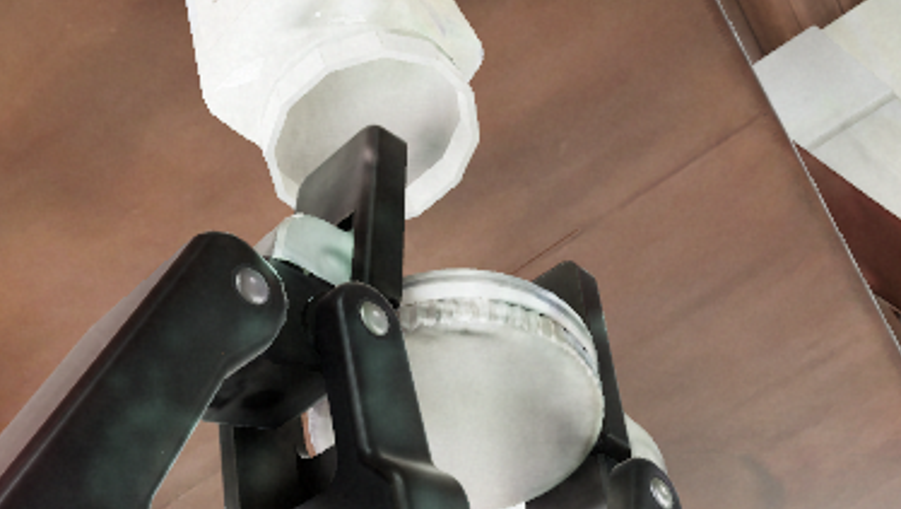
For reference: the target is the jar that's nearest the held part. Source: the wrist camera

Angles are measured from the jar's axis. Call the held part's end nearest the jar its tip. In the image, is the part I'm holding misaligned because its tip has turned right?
Yes
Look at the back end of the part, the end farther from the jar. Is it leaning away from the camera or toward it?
Toward it
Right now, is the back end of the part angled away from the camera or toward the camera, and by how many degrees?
Toward the camera, 6 degrees
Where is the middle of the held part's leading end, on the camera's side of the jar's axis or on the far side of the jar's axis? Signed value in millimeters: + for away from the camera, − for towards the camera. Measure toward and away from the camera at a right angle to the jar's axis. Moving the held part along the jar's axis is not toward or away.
15.8
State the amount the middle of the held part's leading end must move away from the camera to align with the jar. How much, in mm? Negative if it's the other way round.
-15.8
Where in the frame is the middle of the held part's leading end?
(449, 377)
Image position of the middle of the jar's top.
(374, 145)
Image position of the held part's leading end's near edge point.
(409, 271)
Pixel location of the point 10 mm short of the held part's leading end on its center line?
(455, 429)
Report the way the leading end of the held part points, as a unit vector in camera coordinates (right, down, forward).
[-0.01, -0.54, 0.84]
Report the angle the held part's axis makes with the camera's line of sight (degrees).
47
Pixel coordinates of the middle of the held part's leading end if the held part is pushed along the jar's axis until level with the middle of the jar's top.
(386, 213)
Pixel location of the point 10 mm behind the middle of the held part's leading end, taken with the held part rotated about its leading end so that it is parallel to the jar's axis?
(469, 429)
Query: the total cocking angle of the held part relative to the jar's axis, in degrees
12
